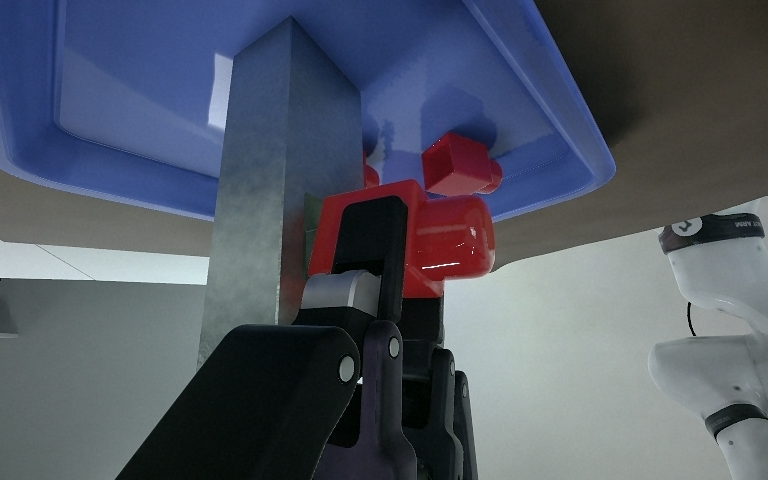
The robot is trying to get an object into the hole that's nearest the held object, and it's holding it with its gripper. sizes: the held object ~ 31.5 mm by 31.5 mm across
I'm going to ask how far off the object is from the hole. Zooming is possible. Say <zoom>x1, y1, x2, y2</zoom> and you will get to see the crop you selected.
<zoom>190, 80, 520, 410</zoom>
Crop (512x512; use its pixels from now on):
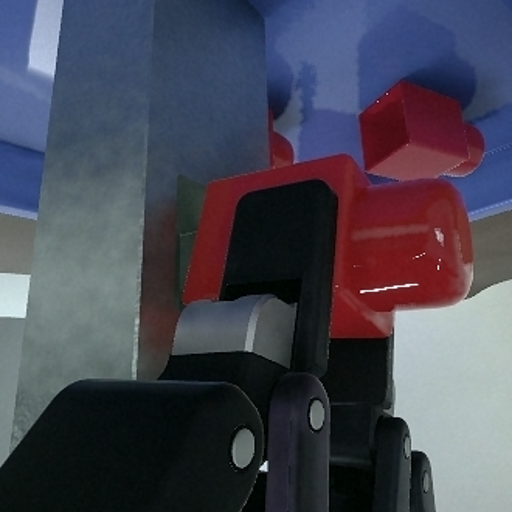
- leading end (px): (234, 263)
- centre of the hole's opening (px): (221, 254)
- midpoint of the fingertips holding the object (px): (325, 227)
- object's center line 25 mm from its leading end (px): (322, 254)
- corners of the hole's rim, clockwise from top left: (177, 172), (257, 213), (260, 325), (173, 309)
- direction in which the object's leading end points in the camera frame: [-0.87, 0.10, 0.48]
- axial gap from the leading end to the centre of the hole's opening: 3.5 mm
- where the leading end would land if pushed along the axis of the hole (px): (223, 266)
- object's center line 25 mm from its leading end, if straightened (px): (321, 244)
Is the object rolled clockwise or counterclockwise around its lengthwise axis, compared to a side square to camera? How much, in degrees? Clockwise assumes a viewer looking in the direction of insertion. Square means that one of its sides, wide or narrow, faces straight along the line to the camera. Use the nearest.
26.2 deg clockwise
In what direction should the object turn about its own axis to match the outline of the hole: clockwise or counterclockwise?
counterclockwise
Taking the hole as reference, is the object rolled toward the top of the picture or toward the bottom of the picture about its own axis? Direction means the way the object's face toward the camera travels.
up
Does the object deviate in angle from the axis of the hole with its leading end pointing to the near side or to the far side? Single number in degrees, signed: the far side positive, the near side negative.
1.2
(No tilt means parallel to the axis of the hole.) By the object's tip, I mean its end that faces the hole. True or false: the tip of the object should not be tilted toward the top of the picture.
True
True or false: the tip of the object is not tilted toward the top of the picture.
False
